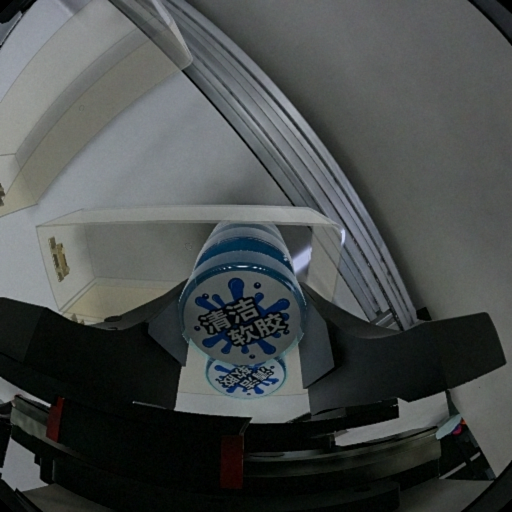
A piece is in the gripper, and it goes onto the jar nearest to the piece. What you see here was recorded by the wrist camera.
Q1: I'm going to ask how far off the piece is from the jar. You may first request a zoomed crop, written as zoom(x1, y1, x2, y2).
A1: zoom(140, 150, 360, 370)
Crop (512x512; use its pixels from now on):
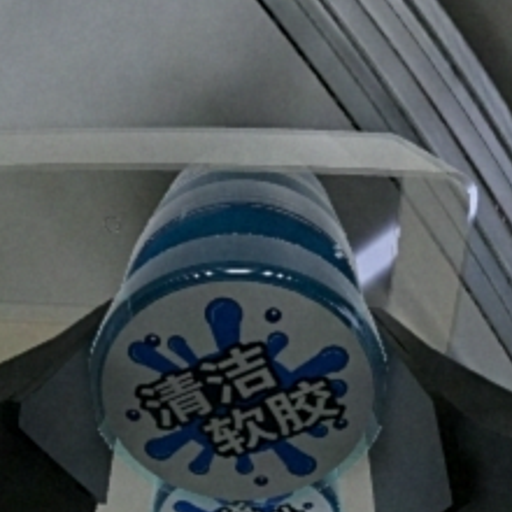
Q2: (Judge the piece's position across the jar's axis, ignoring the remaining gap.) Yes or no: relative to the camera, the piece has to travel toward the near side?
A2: Yes
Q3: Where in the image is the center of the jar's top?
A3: (240, 324)
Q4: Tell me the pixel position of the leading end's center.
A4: (239, 365)
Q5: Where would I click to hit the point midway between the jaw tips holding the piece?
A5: (242, 298)
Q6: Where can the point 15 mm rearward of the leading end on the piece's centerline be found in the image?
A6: (237, 403)
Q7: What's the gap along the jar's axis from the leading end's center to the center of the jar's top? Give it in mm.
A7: 14 mm
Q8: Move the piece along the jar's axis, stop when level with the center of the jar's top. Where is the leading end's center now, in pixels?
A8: (240, 334)
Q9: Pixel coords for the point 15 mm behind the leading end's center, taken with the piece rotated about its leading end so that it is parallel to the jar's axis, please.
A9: (236, 404)
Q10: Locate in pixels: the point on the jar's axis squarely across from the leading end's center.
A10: (239, 354)
